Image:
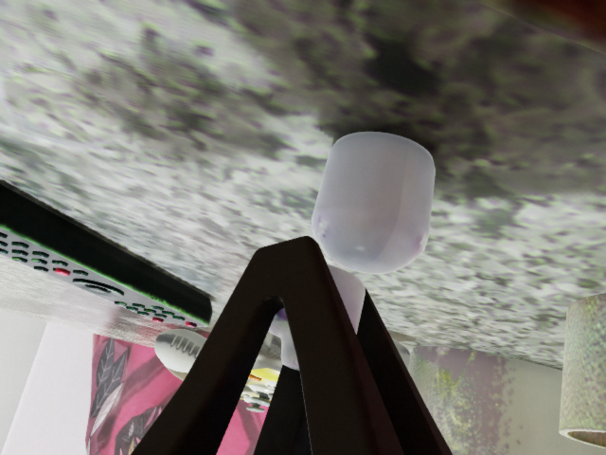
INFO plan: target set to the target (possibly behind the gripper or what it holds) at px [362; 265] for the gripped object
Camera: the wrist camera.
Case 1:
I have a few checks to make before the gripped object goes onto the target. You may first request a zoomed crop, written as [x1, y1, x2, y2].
[180, 170, 420, 410]
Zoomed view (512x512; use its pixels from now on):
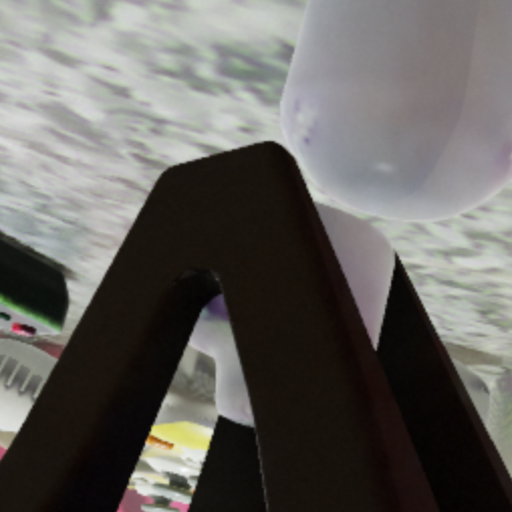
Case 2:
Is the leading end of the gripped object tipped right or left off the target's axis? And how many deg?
left, 0.2°
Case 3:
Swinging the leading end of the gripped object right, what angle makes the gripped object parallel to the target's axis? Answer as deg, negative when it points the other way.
+0.2
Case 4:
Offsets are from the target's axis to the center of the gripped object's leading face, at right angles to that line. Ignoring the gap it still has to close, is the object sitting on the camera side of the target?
Yes
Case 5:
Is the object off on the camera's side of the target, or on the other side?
the camera's side
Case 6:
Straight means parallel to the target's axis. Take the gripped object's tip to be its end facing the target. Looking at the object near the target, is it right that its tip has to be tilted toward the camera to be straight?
Yes
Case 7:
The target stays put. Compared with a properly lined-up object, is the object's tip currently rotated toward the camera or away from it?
The tip is rotated 4.8° away from the camera.
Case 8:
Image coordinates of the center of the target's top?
(388,203)
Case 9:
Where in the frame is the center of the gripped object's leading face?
(292,230)
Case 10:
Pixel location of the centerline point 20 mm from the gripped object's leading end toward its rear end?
(254,412)
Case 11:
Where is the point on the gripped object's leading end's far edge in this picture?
(289,264)
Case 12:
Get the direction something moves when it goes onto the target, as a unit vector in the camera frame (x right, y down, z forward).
[0.21, -0.92, 0.33]
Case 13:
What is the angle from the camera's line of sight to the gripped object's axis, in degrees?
70.4°
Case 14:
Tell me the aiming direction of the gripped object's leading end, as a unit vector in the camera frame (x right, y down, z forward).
[0.20, -0.89, 0.41]
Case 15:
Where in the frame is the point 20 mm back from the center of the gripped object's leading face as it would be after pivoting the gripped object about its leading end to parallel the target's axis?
(254,414)
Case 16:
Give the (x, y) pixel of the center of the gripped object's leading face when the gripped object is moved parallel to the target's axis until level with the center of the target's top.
(306,162)
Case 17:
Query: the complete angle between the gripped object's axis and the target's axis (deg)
4.8°
